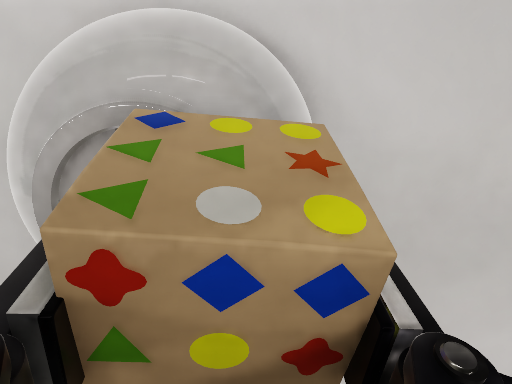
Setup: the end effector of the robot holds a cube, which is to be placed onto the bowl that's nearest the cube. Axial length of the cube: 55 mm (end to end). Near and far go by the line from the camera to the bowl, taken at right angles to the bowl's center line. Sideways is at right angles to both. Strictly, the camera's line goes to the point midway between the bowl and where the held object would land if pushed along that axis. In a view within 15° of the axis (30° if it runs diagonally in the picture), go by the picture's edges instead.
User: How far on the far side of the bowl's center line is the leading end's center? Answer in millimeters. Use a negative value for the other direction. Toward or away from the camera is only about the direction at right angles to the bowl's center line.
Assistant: -20.4
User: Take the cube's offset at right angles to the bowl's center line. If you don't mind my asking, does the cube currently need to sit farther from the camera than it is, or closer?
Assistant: farther
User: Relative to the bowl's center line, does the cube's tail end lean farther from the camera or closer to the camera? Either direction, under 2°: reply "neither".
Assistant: farther
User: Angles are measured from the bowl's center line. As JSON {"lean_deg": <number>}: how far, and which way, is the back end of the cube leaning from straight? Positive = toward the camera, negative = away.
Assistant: {"lean_deg": -10}
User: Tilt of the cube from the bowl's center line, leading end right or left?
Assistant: left
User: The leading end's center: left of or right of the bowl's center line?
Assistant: right
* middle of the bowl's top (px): (141, 212)
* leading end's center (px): (225, 194)
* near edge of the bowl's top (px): (180, 113)
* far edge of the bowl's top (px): (108, 293)
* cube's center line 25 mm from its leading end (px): (223, 245)
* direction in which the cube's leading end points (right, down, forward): [-0.06, -0.52, 0.85]
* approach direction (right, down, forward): [-0.04, -0.34, 0.94]
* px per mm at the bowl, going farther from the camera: 2.6
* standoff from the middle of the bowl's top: 6.6 mm
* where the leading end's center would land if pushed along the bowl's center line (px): (226, 188)
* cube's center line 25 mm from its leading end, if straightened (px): (221, 229)
